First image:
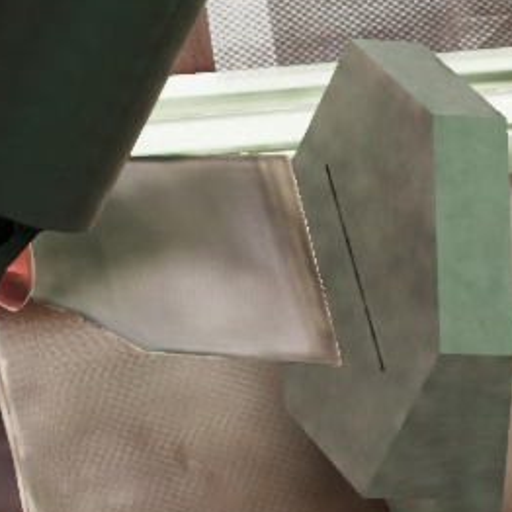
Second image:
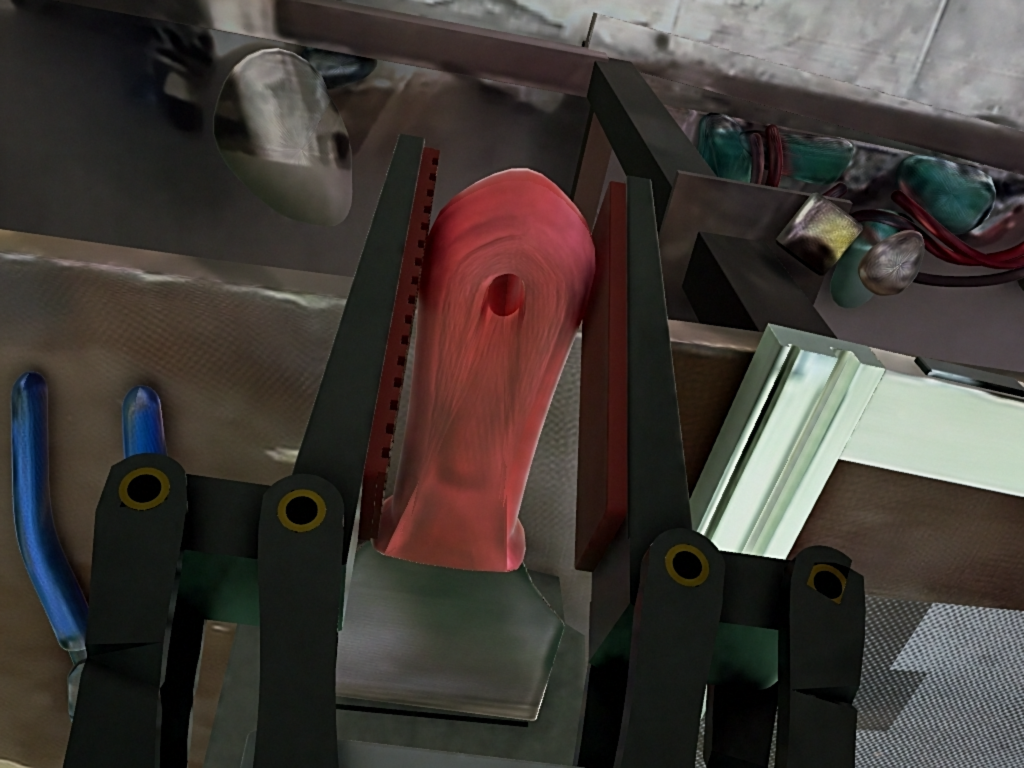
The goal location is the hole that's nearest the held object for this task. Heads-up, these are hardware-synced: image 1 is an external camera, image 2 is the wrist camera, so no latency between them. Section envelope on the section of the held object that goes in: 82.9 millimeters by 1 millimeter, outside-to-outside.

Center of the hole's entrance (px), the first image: (354, 266)
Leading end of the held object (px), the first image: (315, 258)
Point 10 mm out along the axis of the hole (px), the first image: (324, 265)
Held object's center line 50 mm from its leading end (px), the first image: (163, 254)
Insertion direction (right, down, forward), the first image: [0.92, 0.03, 0.39]
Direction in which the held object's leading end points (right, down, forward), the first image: [0.92, 0.02, 0.38]
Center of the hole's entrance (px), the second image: (407, 713)
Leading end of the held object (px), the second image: (411, 704)
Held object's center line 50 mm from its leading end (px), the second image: (427, 630)
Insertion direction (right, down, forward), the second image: [-0.17, 0.66, 0.73]
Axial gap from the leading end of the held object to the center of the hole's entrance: 14.3 mm
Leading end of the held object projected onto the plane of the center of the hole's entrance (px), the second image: (407, 721)
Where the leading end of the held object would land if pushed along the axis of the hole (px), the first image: (357, 260)
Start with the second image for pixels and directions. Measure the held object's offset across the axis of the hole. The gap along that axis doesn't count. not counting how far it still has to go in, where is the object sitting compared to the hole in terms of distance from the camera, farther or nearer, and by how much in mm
nearer, 2.9 mm
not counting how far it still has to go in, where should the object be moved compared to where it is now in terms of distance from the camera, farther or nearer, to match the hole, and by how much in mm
farther, 2.9 mm
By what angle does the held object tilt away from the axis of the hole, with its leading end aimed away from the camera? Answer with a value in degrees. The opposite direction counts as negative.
-1
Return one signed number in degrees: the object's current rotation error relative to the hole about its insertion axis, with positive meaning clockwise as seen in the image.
2
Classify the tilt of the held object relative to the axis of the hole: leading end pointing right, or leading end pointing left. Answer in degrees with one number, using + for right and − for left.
0
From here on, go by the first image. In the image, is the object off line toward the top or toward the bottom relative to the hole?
Toward the top
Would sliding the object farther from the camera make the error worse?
No
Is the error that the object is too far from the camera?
No
